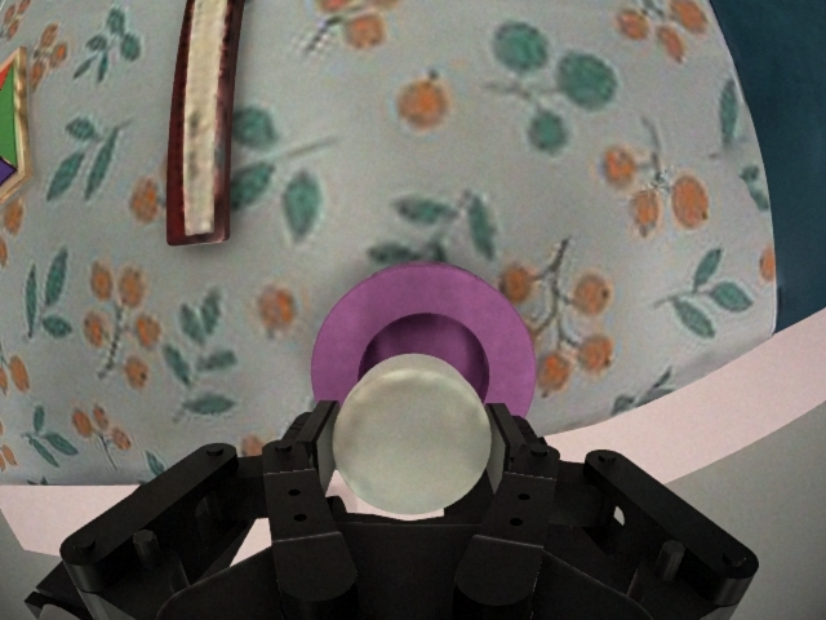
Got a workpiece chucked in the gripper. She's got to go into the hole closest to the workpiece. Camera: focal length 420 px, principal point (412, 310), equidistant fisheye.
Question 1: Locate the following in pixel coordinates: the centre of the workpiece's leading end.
(411, 415)
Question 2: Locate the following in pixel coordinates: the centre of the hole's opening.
(423, 380)
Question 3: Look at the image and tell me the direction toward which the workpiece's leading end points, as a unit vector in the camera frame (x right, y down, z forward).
[0.02, -0.15, 0.99]
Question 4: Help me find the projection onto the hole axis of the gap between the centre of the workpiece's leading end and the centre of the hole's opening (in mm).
19.1 mm
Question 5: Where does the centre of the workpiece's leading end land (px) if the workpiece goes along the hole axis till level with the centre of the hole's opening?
(413, 398)
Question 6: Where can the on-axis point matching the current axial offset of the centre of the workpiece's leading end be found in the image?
(423, 396)
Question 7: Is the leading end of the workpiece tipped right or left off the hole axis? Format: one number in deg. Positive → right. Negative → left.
-0.5
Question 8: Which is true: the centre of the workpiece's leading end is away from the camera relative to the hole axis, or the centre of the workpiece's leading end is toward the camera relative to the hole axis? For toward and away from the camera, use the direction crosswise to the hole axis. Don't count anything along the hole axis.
Away
